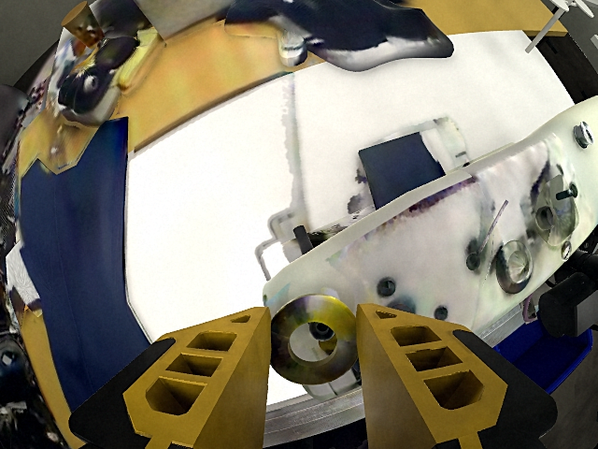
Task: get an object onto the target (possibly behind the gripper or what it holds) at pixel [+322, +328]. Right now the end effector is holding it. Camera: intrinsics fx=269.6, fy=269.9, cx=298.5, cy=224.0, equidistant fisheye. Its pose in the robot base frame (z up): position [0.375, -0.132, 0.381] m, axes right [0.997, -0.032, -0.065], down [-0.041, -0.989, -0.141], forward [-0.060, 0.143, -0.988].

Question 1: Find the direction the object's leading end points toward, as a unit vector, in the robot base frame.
[-0.01, 0.08, -1.00]

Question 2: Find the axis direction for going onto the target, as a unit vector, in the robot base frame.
[0.00, 0.00, -1.00]

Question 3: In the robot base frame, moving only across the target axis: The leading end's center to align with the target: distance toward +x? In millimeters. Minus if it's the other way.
+4.2

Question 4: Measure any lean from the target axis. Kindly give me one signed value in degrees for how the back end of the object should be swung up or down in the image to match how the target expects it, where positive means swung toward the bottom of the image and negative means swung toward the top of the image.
-5°

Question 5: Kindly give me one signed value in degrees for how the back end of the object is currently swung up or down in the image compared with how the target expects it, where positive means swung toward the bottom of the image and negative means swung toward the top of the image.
+5°

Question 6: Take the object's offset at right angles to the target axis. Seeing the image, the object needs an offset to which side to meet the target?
The right

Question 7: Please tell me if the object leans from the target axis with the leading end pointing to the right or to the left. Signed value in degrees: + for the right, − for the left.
-1

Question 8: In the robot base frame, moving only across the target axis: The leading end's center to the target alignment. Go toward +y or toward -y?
+y

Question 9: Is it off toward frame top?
No

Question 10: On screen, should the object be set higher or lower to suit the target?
higher
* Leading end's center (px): [312, 339]
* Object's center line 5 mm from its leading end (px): [312, 344]
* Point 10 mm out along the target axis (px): [323, 334]
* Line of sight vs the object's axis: 21°
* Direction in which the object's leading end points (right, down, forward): [0.05, 0.06, 1.00]
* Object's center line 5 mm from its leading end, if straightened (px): [311, 343]
